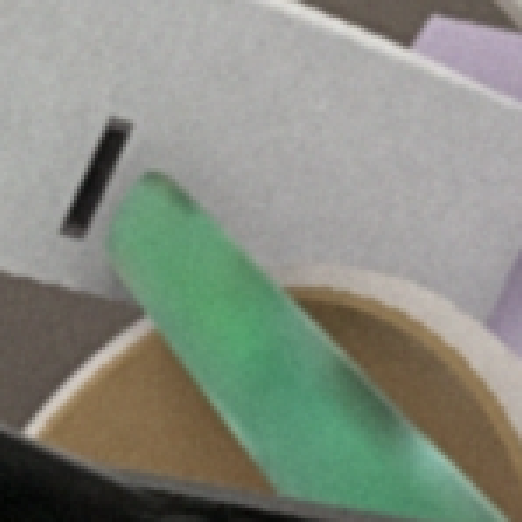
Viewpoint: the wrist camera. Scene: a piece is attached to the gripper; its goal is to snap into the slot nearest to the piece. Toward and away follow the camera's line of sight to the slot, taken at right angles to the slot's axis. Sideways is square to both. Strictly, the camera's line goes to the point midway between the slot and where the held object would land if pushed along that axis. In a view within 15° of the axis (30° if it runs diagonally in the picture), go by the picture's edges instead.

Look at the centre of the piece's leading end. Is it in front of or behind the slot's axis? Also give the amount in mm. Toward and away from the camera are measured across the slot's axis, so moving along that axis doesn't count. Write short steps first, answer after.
Leading end at (128, 204), slot at (96, 178)
Gap along the axis ≈ 9.2 mm
Pushed straight in, it lands at (99, 177)
Its miss has a component of 2.2 px away from the viewer
Scale that way ≈ 6.35 px/mm
Offset = 2.2 / 6.35 = 0.3 mm
Final answer: Behind, 0.3 mm
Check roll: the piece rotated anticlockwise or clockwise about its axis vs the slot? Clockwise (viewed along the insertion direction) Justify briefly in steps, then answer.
Across its leading end, its midline runs from (109, 237) to (147, 172)
Matched to the slot, that would run from (113, 238) to (143, 170)
So it's rolled about 7° clockwise
Final answer: Clockwise
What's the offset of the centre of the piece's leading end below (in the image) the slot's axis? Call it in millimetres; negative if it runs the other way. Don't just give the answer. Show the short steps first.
Leading end at (128, 204), slot at (96, 178)
Gap along the axis ≈ 9.2 mm
Pushed straight in, it lands at (99, 177)
Its miss has a component of 2.9 px toward the top of the picture
Scale that way ≈ 7.54 px/mm
Offset = 2.9 / 7.54 = 0.4 mm
Final answer: -0.4
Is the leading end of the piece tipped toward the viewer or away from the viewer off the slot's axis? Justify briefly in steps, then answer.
Leading end at (128, 204)
50 mm back along its center line: (301, 410)
If it were straight, that would be at (349, 413)
The difference has a component of 35.3 px toward the viewer
At about 7.87 px/mm, that's 35.3 / 7.87 = 4.5 mm
Its back end leans asin(4.5 / 50) = 5° that way, so its leading end points away from the viewer
Final answer: Away
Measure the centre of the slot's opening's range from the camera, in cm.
17.9 cm
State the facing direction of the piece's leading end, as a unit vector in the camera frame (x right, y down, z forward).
[-0.29, -0.24, 0.93]
